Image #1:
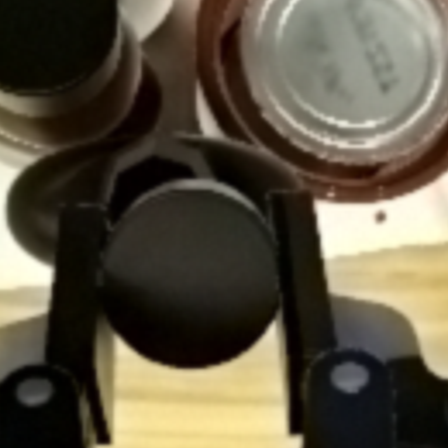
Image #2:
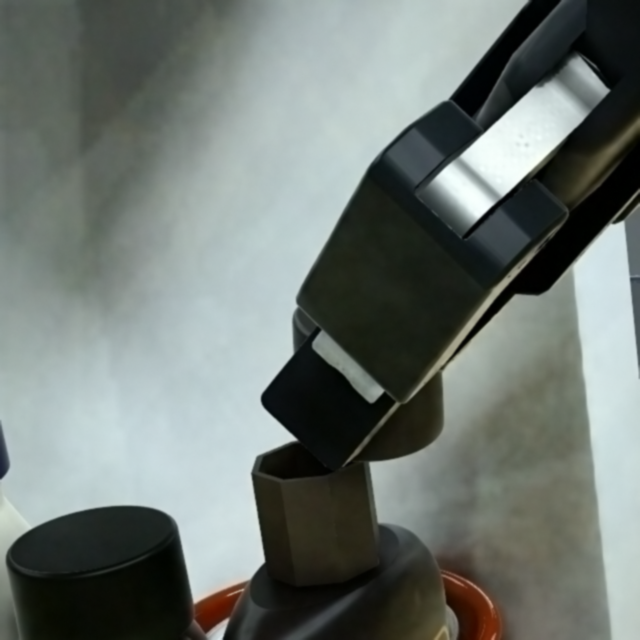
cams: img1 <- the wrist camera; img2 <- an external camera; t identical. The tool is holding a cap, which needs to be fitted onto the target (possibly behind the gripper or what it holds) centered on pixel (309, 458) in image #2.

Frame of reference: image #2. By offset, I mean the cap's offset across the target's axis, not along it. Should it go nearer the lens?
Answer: No
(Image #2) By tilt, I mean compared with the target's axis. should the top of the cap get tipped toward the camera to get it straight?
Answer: no
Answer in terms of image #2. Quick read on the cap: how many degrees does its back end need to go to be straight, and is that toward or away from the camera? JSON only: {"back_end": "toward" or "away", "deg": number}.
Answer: {"back_end": "away", "deg": 9}
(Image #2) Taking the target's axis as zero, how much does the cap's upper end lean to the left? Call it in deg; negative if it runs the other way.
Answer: -4
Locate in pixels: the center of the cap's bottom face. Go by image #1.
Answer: (192, 260)
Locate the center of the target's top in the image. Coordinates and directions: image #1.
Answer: (163, 193)
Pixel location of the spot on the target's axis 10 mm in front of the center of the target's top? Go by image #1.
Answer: (165, 187)
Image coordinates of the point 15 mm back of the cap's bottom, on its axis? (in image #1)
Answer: (191, 269)
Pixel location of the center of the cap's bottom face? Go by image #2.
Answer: (370, 426)
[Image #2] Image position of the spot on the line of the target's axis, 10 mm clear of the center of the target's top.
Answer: (302, 413)
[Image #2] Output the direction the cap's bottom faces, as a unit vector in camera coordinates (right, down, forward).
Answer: [0.07, 0.90, 0.43]
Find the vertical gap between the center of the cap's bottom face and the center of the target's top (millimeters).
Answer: 6.4 mm
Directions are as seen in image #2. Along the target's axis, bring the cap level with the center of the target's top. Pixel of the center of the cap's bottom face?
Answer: (375, 455)
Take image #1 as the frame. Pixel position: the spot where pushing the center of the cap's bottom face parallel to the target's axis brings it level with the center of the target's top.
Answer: (189, 261)
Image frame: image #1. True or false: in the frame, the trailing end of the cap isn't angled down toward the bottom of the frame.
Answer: False
